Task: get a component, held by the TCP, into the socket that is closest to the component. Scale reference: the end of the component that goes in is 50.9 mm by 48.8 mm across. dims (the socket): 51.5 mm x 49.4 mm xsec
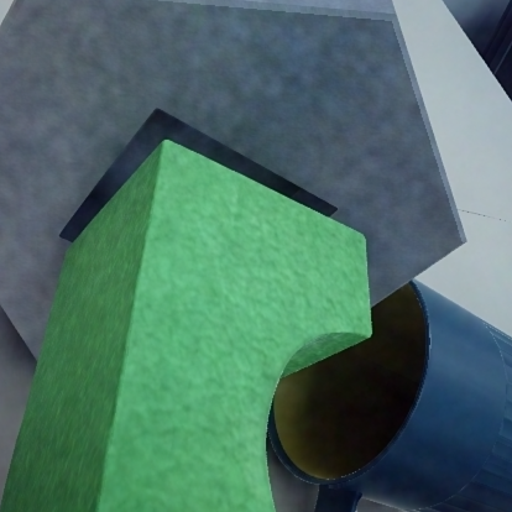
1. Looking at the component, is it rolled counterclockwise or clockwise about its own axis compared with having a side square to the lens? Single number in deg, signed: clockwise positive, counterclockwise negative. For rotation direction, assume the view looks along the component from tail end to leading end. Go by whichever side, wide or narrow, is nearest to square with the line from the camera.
29

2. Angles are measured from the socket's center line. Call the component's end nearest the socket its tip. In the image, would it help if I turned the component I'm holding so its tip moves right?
No

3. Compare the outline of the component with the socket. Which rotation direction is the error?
Counterclockwise

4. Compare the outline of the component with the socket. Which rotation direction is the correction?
Clockwise

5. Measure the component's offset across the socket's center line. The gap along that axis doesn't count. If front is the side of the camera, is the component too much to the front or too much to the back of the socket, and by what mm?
Too much to the front, 7.9 mm.

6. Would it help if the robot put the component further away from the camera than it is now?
Yes

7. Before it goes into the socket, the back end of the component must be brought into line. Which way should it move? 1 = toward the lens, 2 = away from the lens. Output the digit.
1
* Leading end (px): (208, 240)
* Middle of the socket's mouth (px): (193, 222)
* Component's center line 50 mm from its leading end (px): (181, 464)
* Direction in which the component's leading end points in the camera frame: [0.10, -0.80, 0.59]
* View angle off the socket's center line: 46°
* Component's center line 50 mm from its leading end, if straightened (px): (199, 450)
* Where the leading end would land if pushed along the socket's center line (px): (209, 200)
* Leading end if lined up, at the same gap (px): (190, 262)
